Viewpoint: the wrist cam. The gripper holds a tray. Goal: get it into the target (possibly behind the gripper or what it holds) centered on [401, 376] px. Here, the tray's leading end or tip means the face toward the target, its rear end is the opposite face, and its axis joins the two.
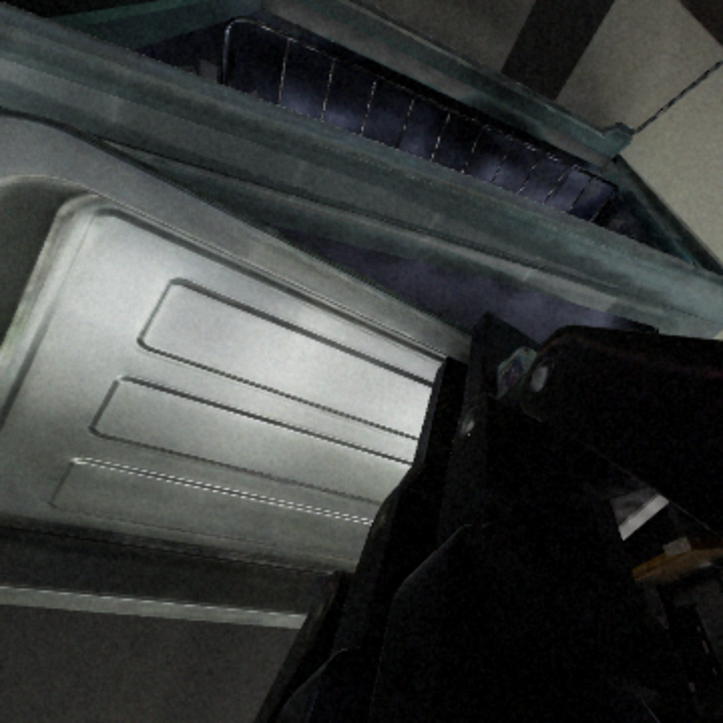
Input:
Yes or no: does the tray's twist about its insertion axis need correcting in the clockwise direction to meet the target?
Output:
No
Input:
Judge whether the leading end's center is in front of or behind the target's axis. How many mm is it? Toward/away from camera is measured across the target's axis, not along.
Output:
in front, 1.1 mm
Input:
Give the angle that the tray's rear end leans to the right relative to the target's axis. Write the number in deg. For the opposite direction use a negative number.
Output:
-1
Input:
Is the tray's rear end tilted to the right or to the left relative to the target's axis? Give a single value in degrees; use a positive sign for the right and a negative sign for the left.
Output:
-1
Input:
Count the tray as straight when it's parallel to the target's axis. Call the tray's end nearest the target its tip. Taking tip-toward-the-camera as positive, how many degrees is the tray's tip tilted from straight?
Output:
-14 degrees
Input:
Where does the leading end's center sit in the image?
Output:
[369, 471]
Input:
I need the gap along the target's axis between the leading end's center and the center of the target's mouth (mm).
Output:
38.8 mm
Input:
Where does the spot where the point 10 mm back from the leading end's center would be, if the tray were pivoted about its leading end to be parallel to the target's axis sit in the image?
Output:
[365, 503]
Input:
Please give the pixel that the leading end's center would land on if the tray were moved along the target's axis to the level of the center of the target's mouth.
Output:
[383, 375]
